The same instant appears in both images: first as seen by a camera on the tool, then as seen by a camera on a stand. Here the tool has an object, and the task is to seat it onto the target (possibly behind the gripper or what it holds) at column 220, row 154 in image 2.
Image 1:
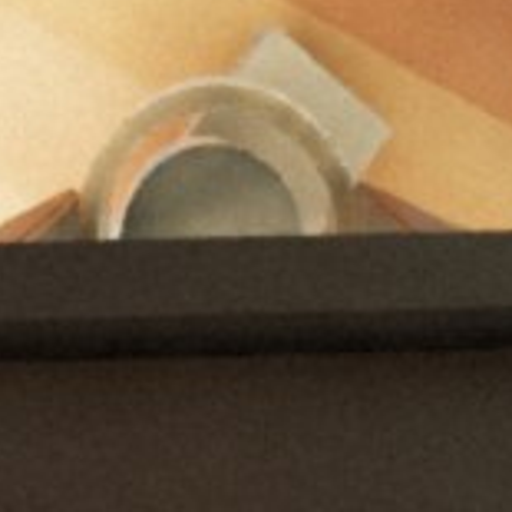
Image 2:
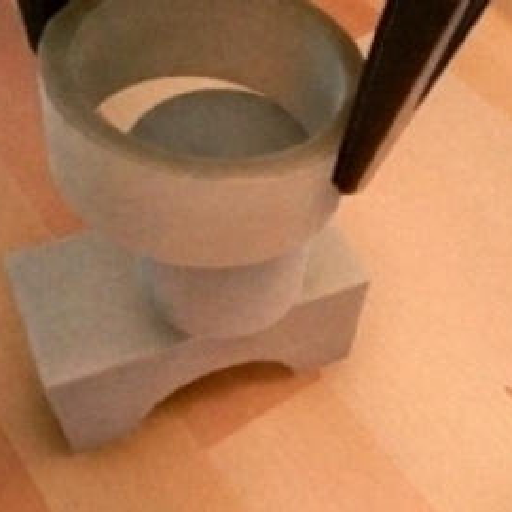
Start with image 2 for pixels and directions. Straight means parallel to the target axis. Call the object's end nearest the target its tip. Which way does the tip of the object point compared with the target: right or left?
Left

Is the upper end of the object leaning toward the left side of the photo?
No

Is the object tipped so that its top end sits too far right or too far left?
right

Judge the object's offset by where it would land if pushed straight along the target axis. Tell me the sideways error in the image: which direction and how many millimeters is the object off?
Left, 2.7 mm

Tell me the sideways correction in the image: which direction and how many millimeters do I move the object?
Right, 2.7 mm

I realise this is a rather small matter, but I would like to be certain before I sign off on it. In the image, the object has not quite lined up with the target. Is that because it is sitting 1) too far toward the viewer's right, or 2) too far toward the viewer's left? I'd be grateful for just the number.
2

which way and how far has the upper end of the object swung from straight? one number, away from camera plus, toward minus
+2°

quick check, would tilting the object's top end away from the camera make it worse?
yes

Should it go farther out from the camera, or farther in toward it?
Farther out from the camera, 3.6 mm.
